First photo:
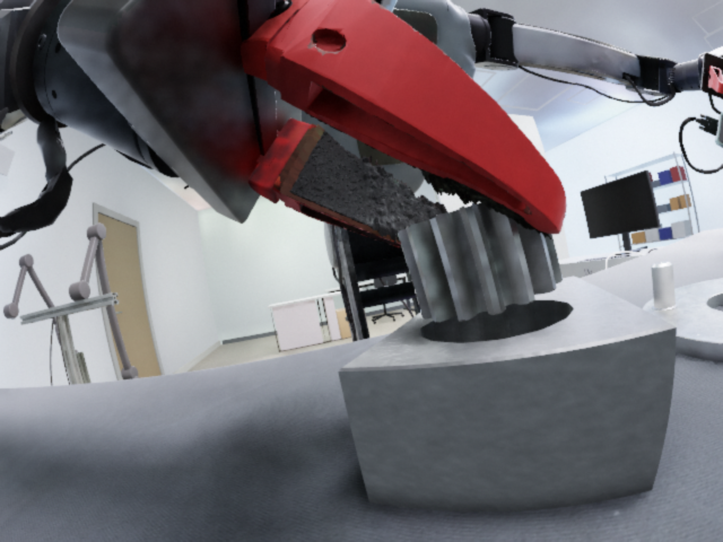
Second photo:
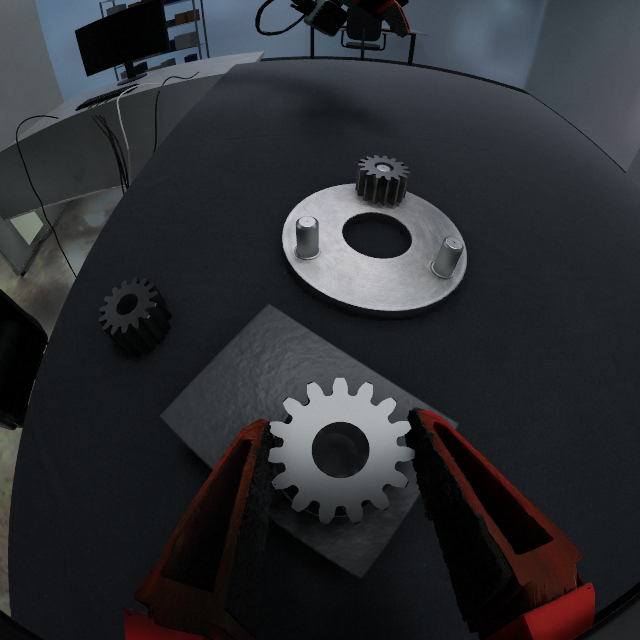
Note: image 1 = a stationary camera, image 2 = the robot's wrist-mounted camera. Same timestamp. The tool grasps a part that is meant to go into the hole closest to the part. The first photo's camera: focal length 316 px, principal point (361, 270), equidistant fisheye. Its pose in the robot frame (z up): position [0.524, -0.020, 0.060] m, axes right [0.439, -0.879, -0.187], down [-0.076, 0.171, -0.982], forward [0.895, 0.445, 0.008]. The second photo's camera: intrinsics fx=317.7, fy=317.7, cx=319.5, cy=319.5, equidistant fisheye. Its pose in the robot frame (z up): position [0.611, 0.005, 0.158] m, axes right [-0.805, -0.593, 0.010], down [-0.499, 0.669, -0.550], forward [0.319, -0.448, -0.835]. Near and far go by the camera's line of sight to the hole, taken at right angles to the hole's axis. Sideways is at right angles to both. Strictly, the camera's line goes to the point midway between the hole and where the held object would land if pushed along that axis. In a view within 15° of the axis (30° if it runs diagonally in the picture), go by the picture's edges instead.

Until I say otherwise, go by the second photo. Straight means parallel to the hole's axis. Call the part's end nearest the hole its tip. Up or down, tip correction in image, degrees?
Down 6.3°

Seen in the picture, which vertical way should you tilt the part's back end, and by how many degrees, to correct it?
Up, 6.3°

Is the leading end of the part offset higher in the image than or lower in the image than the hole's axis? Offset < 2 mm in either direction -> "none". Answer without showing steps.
none

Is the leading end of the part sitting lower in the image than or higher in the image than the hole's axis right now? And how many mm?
0 mm

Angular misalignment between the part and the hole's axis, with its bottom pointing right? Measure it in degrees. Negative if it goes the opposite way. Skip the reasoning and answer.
-0.2

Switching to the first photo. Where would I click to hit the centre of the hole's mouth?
(495, 317)

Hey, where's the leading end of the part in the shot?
(491, 296)

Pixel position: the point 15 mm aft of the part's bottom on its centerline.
(478, 245)

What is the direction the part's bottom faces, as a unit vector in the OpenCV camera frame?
[0.29, 0.96, 0.01]

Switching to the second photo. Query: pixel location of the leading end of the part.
(335, 454)

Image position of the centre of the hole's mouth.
(333, 456)

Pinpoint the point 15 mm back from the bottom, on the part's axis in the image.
(338, 451)

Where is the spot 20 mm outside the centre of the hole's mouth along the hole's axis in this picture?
(337, 446)

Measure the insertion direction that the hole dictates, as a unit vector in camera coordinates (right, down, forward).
[-0.01, 0.55, 0.84]

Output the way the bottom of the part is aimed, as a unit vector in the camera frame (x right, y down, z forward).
[-0.01, 0.46, 0.89]

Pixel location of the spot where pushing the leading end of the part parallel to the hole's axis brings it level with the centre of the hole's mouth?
(334, 457)

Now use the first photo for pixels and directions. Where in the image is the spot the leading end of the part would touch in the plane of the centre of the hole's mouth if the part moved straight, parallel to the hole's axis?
(495, 318)
